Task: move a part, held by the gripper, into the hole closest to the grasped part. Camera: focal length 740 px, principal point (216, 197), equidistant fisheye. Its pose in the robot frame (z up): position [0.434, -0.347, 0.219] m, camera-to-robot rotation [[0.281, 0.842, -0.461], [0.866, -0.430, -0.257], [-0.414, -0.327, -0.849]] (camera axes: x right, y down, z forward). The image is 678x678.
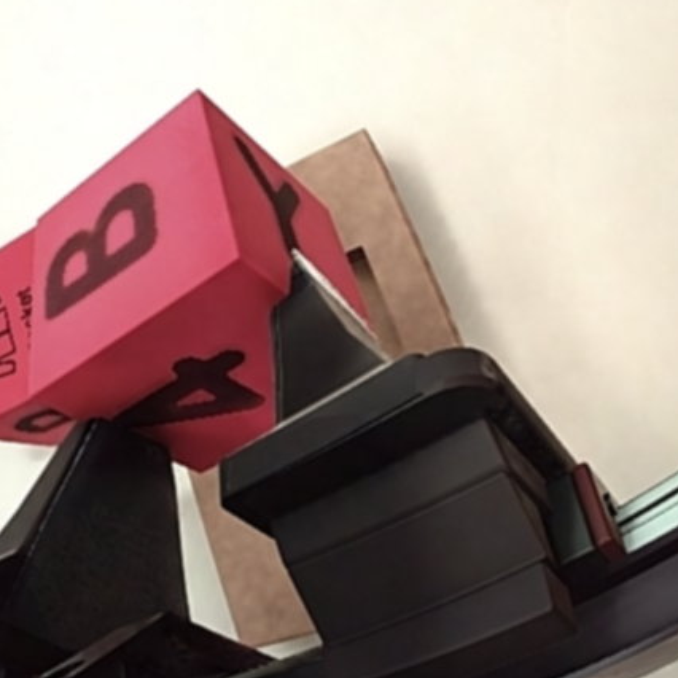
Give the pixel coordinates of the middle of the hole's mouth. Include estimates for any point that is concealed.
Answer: (305, 373)
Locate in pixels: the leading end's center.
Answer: (268, 338)
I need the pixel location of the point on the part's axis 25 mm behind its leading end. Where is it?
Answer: (199, 291)
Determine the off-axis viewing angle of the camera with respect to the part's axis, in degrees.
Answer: 46
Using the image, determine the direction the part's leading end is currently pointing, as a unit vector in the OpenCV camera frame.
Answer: [0.64, 0.52, 0.57]
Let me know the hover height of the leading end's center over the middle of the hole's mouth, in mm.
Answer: 35.4
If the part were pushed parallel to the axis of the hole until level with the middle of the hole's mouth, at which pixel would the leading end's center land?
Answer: (313, 358)
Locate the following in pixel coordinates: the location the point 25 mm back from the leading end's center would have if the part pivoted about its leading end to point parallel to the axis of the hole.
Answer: (225, 319)
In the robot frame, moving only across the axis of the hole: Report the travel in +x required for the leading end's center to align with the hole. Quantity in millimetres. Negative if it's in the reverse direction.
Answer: +3.1
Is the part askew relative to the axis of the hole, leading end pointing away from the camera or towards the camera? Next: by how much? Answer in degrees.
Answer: 22° towards
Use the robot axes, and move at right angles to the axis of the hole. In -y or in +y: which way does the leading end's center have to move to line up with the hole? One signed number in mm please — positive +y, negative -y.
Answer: -3.3
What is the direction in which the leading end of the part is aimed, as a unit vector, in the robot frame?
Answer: [0.36, 0.18, -0.92]
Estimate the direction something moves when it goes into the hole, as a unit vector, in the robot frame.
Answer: [0.00, 0.00, -1.00]
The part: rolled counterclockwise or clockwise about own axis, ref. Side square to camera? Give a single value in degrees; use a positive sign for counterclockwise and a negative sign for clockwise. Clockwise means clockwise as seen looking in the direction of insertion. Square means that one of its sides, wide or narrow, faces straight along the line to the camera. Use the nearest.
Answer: -33
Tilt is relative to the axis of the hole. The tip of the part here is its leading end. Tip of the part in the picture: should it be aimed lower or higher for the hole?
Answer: higher
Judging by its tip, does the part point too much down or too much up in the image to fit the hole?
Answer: down
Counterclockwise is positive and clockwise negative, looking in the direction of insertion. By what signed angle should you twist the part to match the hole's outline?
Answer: -4°
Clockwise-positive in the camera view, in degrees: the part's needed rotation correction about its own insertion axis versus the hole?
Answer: 4°
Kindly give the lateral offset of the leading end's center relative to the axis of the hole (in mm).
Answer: 4.6
